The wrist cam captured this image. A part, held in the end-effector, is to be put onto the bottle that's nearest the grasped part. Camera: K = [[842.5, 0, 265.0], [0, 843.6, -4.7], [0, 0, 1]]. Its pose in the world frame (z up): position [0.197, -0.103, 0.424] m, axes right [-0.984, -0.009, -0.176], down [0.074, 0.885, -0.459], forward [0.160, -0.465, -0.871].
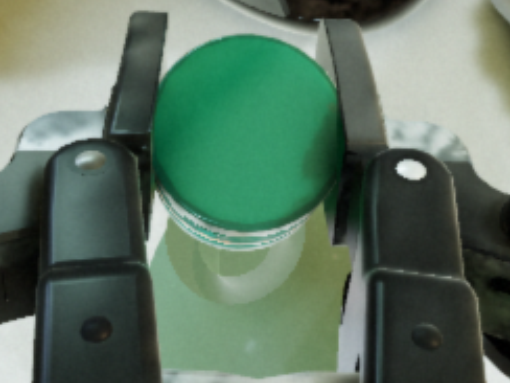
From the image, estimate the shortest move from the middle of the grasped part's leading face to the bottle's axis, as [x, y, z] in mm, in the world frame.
[1.6, 10.9, 0.0]
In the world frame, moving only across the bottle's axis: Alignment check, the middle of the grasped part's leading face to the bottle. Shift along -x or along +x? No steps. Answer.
+x
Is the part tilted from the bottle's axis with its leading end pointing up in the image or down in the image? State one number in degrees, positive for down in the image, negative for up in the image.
-3.9
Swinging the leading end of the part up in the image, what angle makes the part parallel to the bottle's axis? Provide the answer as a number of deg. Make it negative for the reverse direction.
-3.9
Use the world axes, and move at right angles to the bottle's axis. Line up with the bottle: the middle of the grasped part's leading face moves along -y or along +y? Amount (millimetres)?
10.9 mm +y
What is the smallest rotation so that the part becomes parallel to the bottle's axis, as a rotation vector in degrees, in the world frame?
[4, 15, 0]
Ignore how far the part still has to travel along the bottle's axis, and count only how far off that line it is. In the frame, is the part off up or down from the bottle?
up
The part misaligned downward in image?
No
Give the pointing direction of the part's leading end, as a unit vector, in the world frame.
[0.26, -0.07, -0.96]
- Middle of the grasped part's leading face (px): (239, 161)
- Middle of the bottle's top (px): (234, 229)
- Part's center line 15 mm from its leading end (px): (245, 140)
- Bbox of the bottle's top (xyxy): [166, 160, 304, 304]
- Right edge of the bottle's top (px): (306, 226)
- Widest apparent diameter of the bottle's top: 148 px
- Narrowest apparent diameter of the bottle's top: 137 px
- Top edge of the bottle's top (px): (235, 158)
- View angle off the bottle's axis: 17.3 degrees
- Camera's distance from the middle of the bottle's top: 15.4 cm
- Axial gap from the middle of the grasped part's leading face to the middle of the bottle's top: 4.4 mm
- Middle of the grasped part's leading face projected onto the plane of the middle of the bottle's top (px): (244, 168)
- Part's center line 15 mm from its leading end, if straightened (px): (221, 134)
